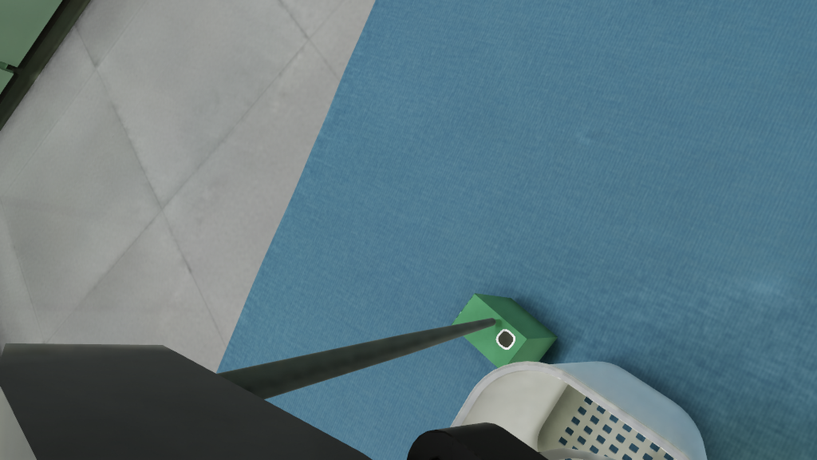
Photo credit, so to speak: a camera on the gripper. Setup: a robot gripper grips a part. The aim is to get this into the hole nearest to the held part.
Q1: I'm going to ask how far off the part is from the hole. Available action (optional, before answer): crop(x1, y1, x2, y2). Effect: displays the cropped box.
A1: crop(450, 260, 550, 360)
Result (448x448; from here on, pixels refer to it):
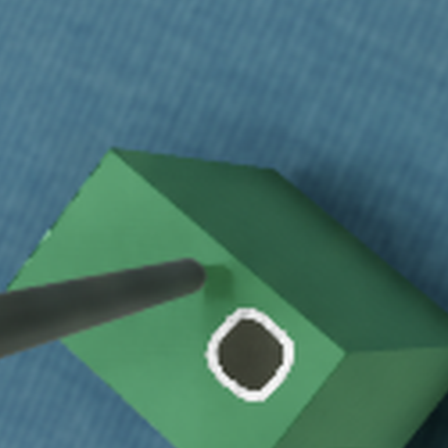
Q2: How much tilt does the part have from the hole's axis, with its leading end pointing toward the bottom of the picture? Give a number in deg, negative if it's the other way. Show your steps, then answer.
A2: Leading end at (192,275)
30 mm back along its center line: (75,305)
If it were straight, that would be at (69,273)
The difference has a component of 32.7 px toward the bottom of the picture
At about 11.74 px/mm, that's 32.7 / 11.74 = 2.8 mm
Its tail end leans asin(2.8 / 30) = 5° that way, so its leading end points toward the top of the picture
Answer: -5
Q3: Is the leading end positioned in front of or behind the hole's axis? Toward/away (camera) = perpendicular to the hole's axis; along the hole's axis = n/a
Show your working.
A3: Leading end at (192,275), hole at (250,354)
Gap along the axis ≈ 4.8 mm
Pushed straight in, it lands at (209,275)
Its miss has a component of 36.7 px away from the viewer
Scale that way ≈ 9.75 px/mm
Offset = 36.7 / 9.75 = 3.8 mm
Answer: behind
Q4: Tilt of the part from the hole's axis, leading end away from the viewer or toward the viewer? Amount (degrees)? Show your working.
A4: If it were straight, the part would be seen about 20° from end-on
It's seen about 20° from end-on
Its tail end leans 20 - 20 = 0°
Answer: 0 degrees
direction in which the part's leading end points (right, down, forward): [0.47, 0.06, 0.88]
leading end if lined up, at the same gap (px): (233,355)
